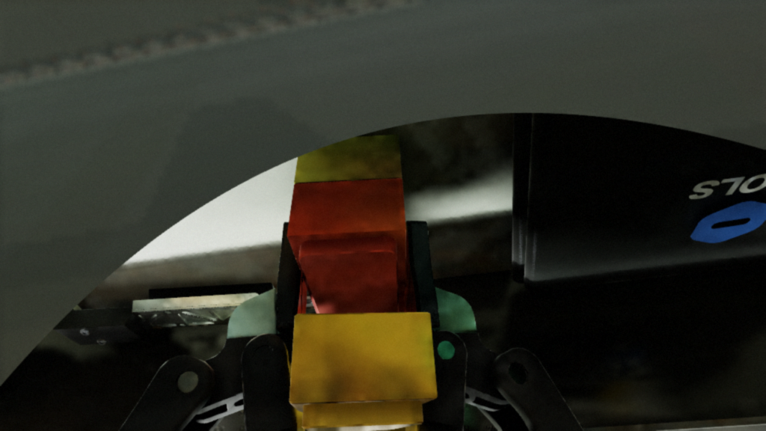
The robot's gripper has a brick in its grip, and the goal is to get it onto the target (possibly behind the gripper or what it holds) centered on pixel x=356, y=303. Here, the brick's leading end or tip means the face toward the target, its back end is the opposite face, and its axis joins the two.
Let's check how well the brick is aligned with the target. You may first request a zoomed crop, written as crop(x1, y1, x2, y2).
crop(260, 140, 550, 430)
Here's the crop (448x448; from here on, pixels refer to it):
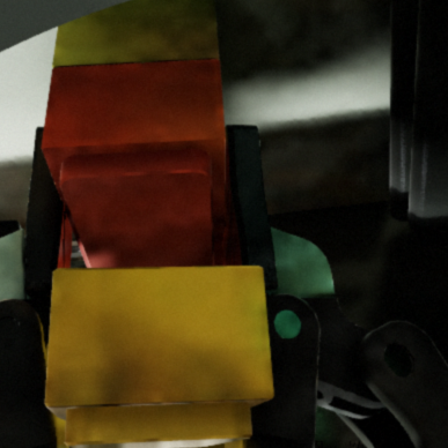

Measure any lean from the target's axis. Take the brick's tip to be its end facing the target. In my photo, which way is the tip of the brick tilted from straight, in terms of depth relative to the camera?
Toward the camera

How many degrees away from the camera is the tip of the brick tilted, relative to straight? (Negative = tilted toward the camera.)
-10.4°

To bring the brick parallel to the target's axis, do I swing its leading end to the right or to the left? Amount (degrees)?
Right, 1.1 deg

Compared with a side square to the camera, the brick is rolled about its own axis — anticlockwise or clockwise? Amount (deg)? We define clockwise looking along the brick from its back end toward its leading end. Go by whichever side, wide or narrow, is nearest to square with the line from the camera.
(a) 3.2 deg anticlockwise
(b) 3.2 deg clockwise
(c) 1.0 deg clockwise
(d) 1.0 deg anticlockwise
b

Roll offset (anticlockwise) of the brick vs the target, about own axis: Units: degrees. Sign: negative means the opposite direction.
-8.3

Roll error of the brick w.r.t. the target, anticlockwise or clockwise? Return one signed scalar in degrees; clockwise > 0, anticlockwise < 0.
+8.3

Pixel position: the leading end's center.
(148, 309)

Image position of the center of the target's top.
(149, 252)

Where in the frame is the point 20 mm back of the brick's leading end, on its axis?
(150, 423)

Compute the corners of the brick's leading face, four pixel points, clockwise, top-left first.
(52, 267), (263, 265), (208, 336), (73, 339)

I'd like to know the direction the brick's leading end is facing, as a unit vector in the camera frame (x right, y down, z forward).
[-0.04, -0.88, 0.47]

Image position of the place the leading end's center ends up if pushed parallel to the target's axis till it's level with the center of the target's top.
(149, 252)
